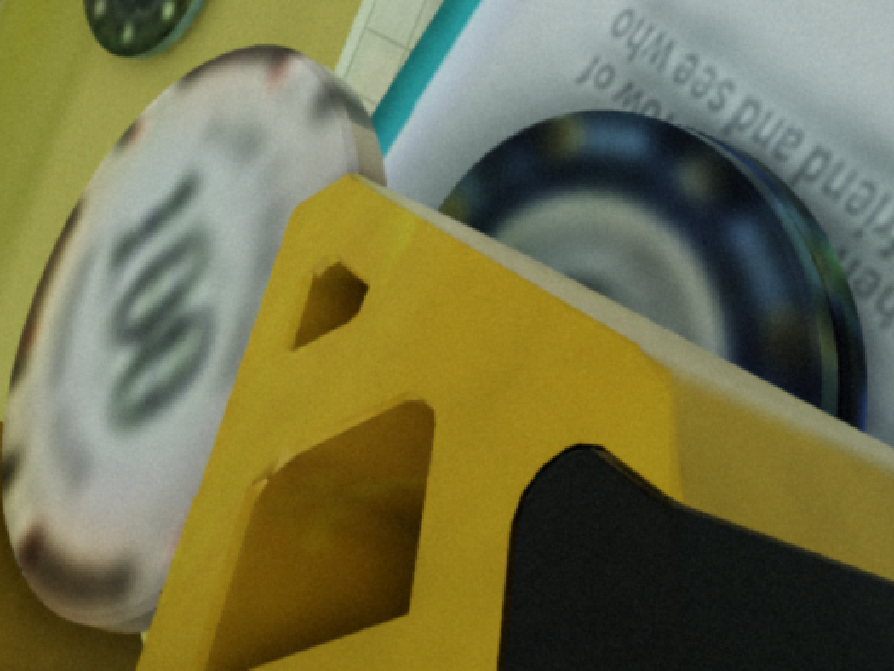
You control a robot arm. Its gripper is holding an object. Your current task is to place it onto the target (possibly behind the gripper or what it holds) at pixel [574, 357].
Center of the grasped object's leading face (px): (194, 322)
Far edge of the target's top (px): (391, 339)
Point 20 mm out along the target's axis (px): (400, 339)
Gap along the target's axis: 30.6 mm
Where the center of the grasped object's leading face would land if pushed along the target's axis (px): (480, 351)
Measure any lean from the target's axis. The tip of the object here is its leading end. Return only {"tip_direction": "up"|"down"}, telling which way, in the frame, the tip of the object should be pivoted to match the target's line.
{"tip_direction": "up"}
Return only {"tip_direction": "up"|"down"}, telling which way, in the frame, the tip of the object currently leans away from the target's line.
{"tip_direction": "down"}
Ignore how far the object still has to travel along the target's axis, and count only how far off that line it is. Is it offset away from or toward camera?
Away
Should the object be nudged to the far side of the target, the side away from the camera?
No
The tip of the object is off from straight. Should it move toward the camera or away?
away
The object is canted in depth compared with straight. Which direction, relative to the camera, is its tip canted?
Toward the camera
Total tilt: 14 degrees
